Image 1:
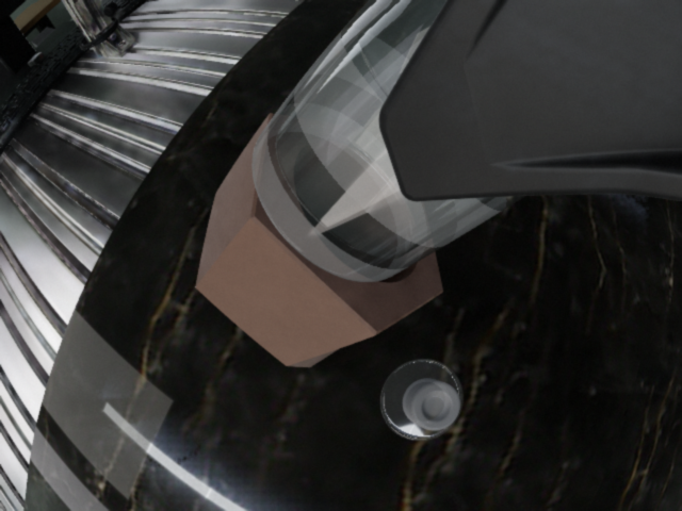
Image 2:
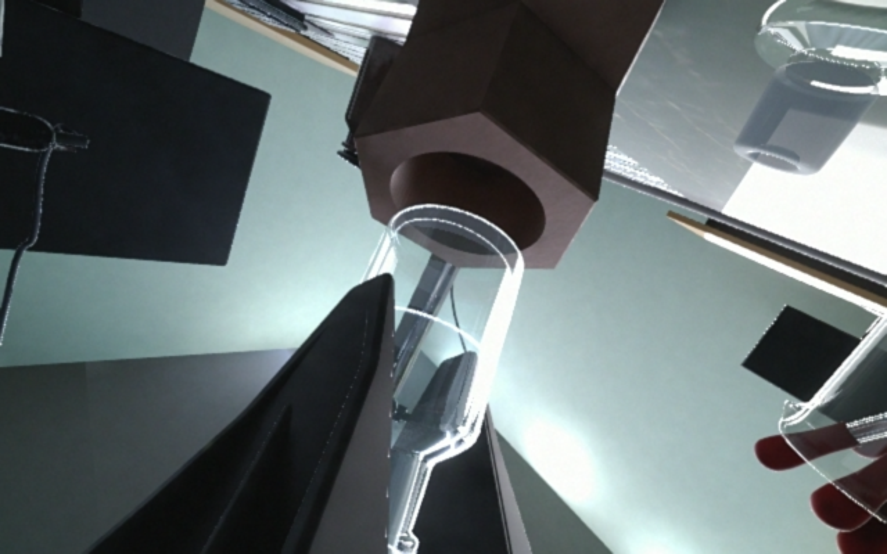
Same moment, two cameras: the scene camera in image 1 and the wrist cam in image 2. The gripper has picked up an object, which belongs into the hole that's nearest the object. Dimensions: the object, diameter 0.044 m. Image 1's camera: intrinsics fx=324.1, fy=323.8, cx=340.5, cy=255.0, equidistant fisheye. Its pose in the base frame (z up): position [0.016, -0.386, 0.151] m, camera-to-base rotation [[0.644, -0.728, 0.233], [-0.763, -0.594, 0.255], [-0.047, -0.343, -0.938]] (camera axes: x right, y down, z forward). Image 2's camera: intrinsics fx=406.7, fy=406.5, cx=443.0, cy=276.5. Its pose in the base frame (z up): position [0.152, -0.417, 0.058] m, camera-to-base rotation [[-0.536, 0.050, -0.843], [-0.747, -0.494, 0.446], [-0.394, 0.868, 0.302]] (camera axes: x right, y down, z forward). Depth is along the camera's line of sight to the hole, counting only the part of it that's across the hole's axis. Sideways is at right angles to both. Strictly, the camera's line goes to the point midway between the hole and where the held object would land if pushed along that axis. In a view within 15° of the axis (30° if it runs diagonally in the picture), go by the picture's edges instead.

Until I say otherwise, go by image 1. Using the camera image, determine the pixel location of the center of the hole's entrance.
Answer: (364, 205)

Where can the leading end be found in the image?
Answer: (333, 198)

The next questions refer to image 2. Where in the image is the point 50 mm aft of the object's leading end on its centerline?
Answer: (398, 402)

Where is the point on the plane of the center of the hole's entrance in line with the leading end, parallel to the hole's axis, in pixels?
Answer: (459, 238)

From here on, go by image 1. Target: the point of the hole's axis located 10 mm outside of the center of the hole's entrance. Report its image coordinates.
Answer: (390, 185)

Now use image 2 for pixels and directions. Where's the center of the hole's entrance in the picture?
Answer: (465, 211)

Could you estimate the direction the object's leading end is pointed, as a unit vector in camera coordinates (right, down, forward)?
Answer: [0.31, -0.85, 0.42]

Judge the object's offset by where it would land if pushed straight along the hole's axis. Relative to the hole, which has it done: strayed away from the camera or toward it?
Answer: away

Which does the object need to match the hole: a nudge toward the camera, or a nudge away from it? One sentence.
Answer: It needs a nudge toward the camera.

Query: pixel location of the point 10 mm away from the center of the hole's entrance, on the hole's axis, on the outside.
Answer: (455, 240)

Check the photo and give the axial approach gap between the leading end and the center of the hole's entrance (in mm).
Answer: 3.2 mm

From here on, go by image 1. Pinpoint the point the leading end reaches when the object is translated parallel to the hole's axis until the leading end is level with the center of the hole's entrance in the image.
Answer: (325, 205)

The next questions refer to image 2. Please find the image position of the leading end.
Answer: (456, 246)

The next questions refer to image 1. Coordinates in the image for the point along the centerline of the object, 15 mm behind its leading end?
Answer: (377, 159)

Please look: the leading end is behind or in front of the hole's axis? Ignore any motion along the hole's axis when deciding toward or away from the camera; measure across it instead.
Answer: In front
